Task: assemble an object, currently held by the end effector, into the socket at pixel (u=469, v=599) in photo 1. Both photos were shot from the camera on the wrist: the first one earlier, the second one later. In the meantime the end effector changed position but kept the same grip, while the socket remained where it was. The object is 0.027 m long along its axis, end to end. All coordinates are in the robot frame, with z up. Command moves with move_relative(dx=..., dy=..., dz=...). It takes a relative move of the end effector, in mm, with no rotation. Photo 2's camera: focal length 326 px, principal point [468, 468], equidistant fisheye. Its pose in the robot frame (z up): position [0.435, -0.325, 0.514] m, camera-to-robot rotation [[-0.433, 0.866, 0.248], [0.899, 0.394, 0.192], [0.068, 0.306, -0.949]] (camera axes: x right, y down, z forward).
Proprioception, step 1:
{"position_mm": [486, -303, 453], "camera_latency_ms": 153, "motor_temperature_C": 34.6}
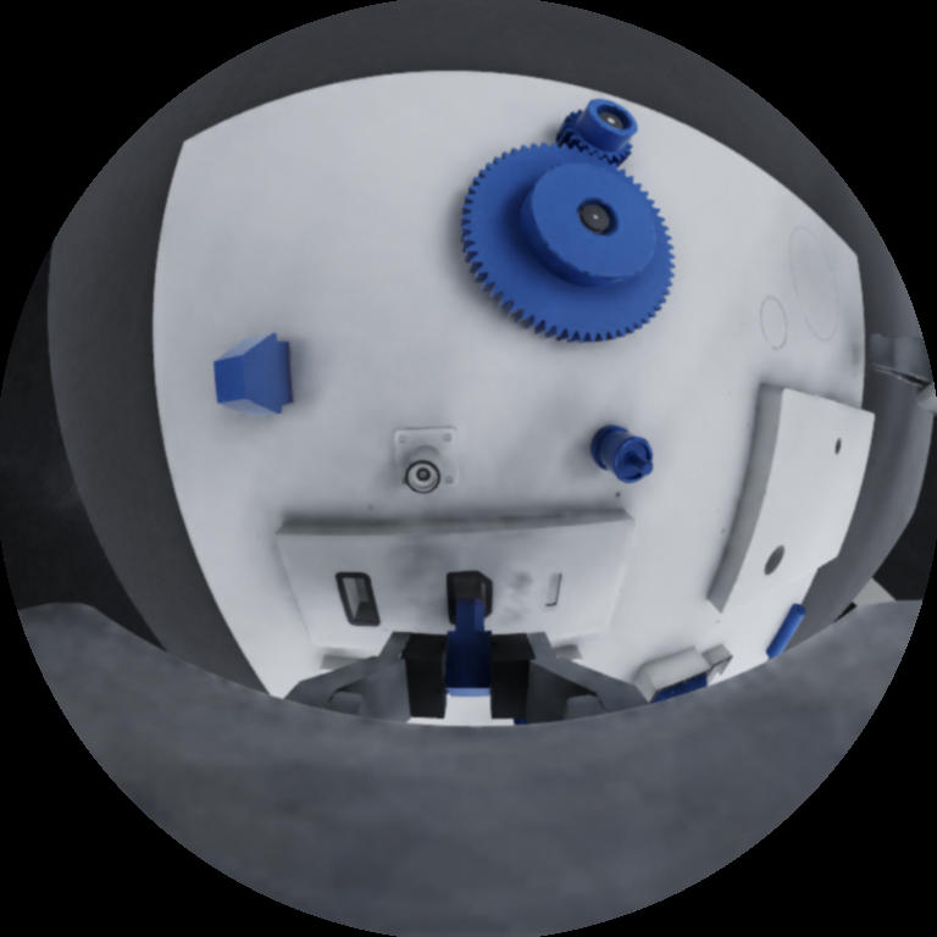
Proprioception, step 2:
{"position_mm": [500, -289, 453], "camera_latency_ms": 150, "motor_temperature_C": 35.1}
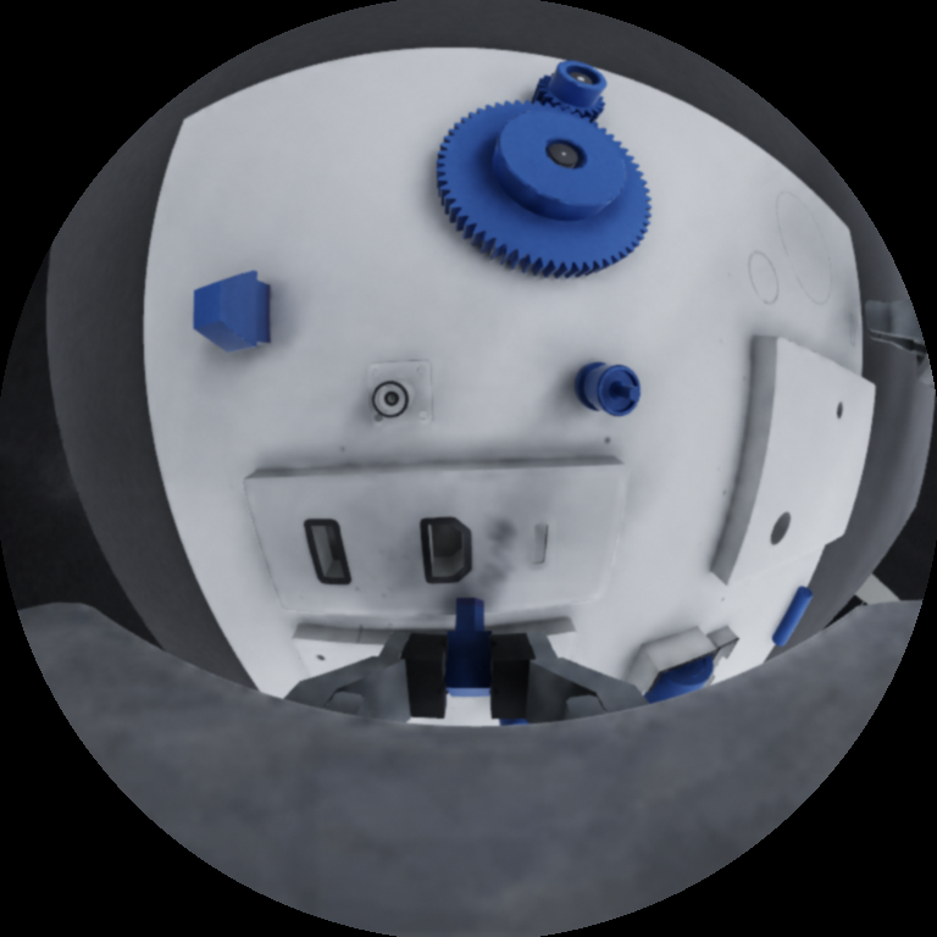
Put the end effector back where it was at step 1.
move_relative(dx=-14, dy=-14, dz=0)
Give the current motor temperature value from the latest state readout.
35.1 C
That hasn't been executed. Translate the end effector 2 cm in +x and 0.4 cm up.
move_relative(dx=20, dy=0, dz=4)
